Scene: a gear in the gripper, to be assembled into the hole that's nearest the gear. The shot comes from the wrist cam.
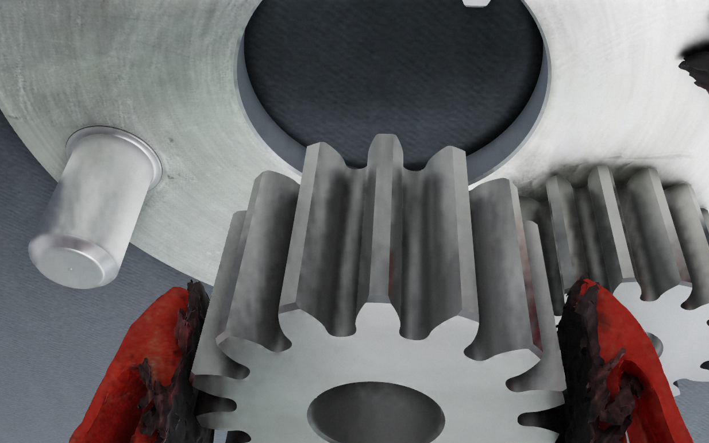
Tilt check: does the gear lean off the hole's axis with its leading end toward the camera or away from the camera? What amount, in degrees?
Away, 5 degrees

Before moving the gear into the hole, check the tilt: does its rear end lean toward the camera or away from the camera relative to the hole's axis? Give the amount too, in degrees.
Toward, 5 degrees

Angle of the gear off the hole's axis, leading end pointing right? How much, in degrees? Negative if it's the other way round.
0

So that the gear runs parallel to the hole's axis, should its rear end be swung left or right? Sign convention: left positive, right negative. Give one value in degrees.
0

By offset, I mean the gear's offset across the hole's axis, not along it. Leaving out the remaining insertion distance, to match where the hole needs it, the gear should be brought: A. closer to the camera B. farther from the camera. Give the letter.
A

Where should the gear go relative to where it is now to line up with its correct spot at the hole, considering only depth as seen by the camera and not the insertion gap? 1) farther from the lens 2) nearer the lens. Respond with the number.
2

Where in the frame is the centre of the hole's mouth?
(390, 93)

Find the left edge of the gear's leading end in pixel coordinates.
(230, 248)

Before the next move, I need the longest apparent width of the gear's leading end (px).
306 px

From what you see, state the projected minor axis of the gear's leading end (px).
212 px

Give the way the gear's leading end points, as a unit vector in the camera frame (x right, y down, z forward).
[0.06, -0.70, 0.71]

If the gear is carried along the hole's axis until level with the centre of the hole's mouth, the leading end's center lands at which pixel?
(389, 109)

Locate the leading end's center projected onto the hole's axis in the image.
(382, 240)

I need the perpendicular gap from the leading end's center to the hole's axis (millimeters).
3.3 mm
